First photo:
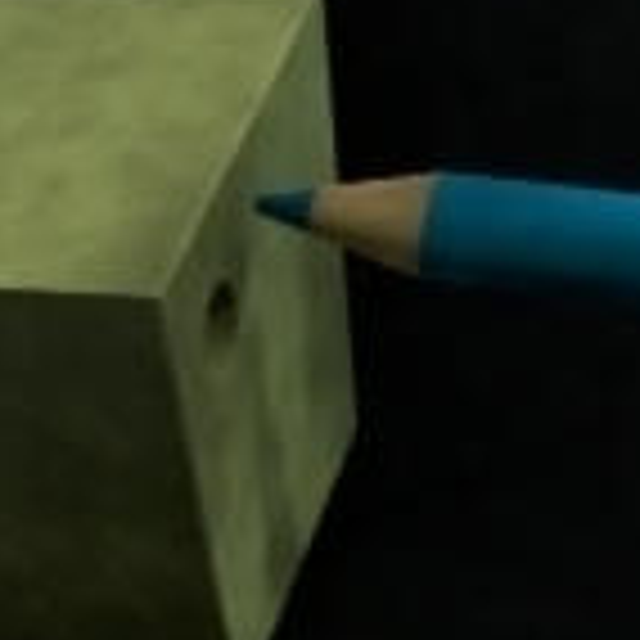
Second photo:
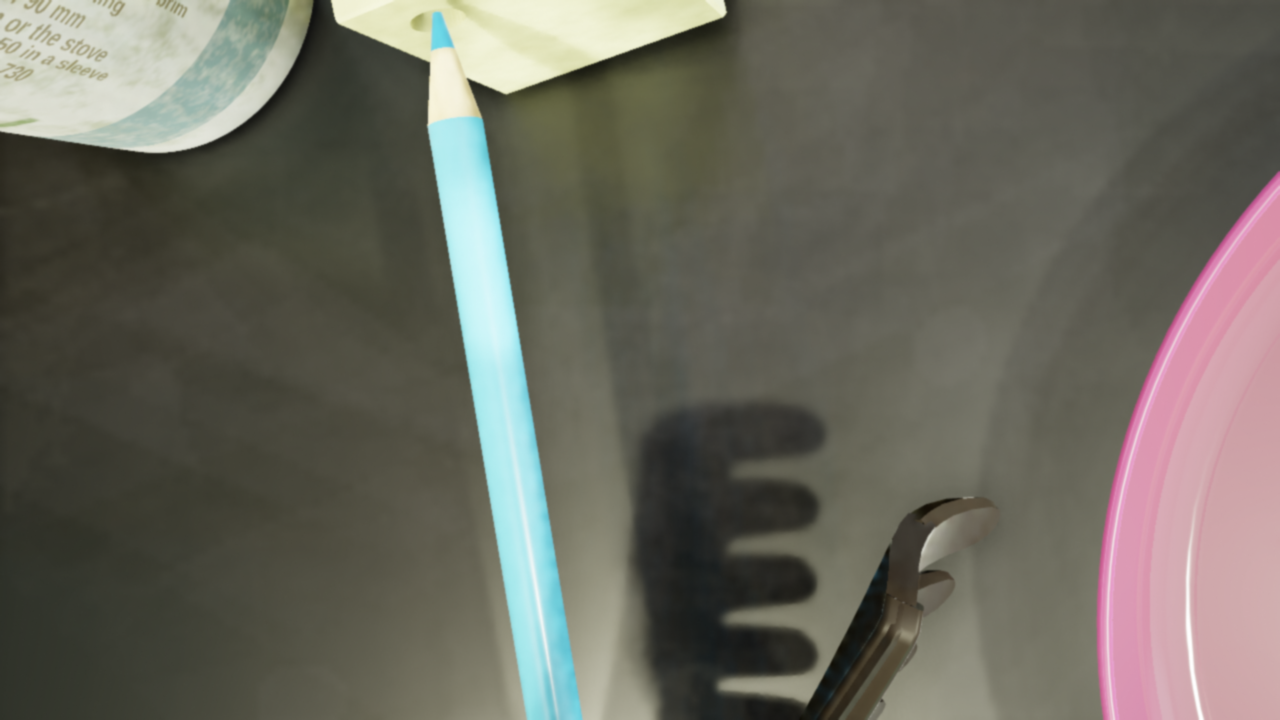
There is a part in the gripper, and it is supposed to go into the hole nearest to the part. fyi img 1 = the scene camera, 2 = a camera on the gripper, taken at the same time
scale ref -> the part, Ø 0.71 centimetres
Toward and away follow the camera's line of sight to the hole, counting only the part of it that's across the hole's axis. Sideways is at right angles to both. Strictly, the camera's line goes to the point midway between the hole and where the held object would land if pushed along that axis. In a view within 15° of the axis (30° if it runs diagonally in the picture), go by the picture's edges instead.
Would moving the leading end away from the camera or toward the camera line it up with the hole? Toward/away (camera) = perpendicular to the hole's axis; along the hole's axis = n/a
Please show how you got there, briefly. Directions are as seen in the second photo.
The second photo: leading end at [436, 11], hole at [437, 20]
The first photo: leading end at [254, 203], hole at [221, 330]
Let g be the gap along the axis, d the offset away from the second photo's camera, and s the offset to the right in the second photo
s ≈ 0.1 mm
In the second photo it looks -1.1 mm out along the axis: 0.93 g + 0.37 d = -1.1
In the first photo it looks -9.1 mm across the axis (down is positive): 0.98 d - 0.2 s = -9.1
Solving: g = 2.5 mm, d = -9.3 mm
Answer: Away

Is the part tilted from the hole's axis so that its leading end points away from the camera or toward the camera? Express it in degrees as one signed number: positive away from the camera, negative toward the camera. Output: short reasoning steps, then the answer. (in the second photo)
If it were straight, the part would be seen about 68° from end-on
It's seen about 72° from end-on
Its rear end leans 72 - 68 = 4° away from the camera, so its leading end points toward the camera
Answer: -4

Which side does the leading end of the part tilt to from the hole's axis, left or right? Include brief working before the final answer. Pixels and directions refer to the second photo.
Leading end at [436, 11]
50 mm back along its center line: [500, 394]
If it were straight, that would be at [517, 390]
The difference has a component of 18.0 px left
At about 7.88 px/mm, that's 18.0 / 7.88 = 2.3 mm
Its rear end leans asin(2.3 / 50) = 3° that way, so its leading end points right
Answer: Right
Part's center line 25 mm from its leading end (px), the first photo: [573, 244]
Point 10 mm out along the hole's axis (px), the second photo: [452, 90]
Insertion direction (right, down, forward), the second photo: [-0.22, -0.98, 0.05]
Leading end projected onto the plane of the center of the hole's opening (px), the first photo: [224, 203]

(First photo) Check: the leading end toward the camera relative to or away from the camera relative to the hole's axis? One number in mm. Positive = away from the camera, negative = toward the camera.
-1.4

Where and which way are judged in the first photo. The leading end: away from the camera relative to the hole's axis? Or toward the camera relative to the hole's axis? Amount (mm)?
Toward, 1.4 mm
